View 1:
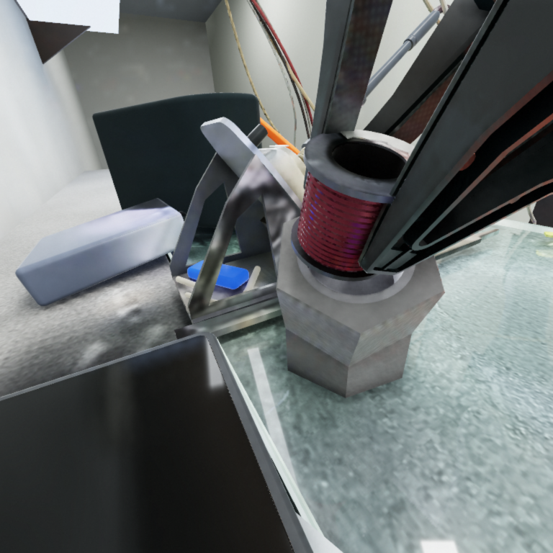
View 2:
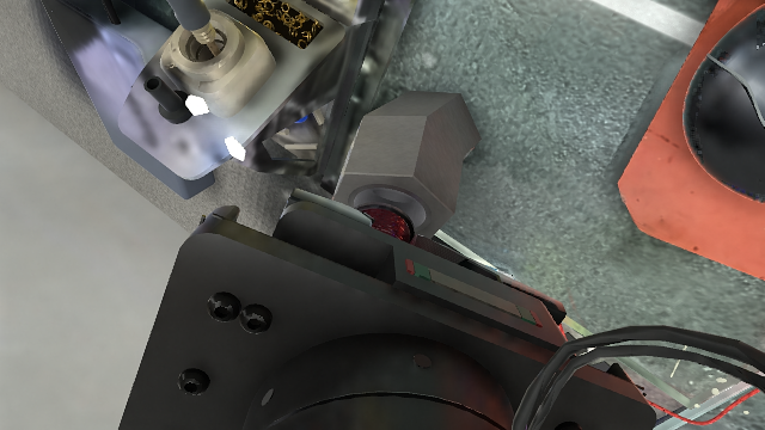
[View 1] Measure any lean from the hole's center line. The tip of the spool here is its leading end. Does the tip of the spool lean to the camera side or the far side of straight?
It leans to the camera side, by 10°.
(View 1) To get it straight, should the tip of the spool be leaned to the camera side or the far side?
Lean it 10° to the far side.
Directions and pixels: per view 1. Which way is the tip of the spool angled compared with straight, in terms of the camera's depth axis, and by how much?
Toward the camera, 10°
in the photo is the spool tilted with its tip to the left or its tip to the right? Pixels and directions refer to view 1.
left
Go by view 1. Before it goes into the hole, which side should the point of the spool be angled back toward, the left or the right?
It should be angled back toward the right.
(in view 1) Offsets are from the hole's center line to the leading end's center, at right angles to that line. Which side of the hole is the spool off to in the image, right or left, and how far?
Left, 5 mm
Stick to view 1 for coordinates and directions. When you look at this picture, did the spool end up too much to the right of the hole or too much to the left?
left
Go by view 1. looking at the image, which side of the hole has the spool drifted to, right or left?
left
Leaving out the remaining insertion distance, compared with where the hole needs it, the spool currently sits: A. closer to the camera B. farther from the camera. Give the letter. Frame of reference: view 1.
A
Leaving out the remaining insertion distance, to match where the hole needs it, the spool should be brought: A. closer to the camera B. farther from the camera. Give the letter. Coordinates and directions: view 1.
B
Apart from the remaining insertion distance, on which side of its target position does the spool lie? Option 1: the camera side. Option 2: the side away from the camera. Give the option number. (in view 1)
1
